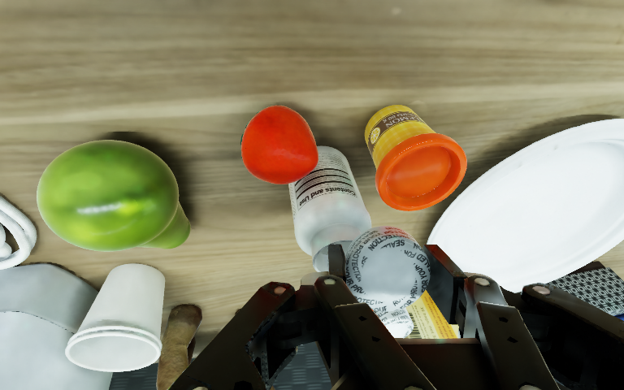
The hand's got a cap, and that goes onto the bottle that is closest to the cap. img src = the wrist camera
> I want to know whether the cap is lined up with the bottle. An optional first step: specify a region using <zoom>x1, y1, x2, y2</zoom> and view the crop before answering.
<zoom>270, 150, 490, 370</zoom>
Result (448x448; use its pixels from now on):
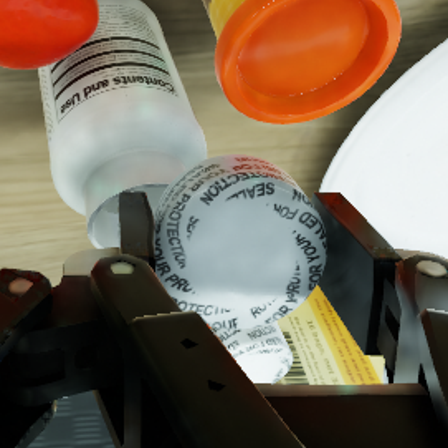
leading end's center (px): (230, 223)
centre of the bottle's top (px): (145, 223)
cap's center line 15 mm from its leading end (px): (241, 253)
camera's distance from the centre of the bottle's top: 17.9 cm
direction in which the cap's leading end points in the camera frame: [0.04, -0.27, 0.96]
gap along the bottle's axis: 8.8 mm
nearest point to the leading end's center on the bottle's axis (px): (152, 250)
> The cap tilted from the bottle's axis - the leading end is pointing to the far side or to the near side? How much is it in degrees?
far side, 27°
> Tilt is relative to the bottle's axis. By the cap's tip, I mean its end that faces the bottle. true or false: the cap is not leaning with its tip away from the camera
false
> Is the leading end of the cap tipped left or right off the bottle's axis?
right
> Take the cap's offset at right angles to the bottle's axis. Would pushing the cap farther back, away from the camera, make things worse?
No
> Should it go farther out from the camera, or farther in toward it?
Farther out from the camera, 1.6 mm.
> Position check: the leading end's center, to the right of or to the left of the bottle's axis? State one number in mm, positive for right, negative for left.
+21.0
